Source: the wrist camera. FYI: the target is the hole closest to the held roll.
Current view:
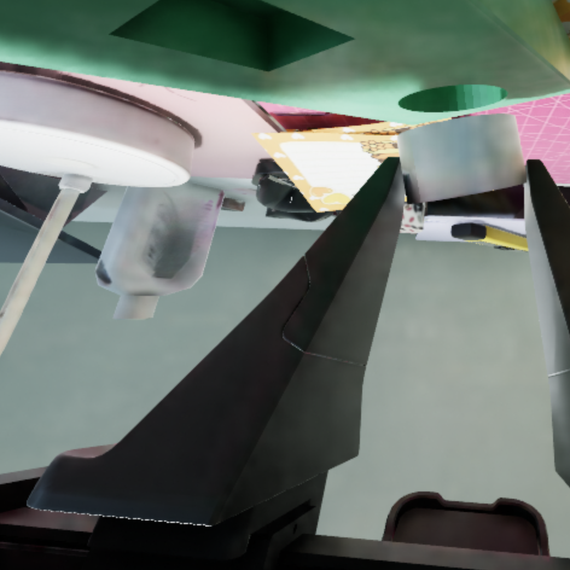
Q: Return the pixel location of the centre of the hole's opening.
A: x=453, y=100
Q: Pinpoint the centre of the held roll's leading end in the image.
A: x=456, y=128
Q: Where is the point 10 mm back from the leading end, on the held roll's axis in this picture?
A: x=462, y=162
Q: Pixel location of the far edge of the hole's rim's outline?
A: x=454, y=111
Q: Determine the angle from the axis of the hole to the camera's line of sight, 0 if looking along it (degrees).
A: 76.7°
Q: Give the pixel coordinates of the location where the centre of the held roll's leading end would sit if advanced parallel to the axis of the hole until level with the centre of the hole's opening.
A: x=452, y=91
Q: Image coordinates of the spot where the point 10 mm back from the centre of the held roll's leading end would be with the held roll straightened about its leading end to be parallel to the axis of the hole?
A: x=459, y=162
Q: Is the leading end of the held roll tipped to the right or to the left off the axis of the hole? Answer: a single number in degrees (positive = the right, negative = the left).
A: -4.4
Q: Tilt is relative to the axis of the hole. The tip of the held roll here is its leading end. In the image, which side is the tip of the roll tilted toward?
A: Left
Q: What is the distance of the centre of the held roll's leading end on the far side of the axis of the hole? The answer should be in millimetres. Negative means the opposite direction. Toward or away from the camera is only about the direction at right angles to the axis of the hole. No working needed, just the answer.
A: -11
